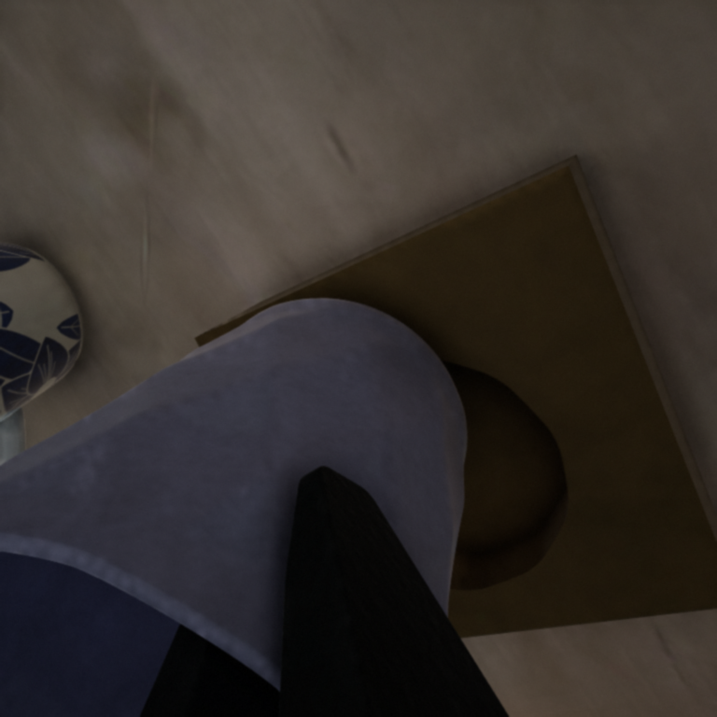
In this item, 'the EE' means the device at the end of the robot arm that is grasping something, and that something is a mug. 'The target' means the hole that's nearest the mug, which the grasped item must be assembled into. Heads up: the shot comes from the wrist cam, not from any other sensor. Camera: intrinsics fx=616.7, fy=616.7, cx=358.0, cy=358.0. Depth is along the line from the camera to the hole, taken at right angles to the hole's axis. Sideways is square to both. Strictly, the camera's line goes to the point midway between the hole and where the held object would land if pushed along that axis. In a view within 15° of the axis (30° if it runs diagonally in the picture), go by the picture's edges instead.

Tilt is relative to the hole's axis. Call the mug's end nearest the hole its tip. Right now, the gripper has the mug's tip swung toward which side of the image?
Left
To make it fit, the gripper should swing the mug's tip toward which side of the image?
Right
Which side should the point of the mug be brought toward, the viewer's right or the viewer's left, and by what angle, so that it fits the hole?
The viewer's right, 5°
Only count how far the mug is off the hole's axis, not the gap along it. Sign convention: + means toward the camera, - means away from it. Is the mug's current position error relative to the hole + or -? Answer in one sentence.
The error is +.
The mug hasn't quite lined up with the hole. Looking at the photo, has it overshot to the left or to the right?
It has overshot to the left.
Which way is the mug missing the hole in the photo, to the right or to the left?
It's missing it to the left.
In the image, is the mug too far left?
Yes
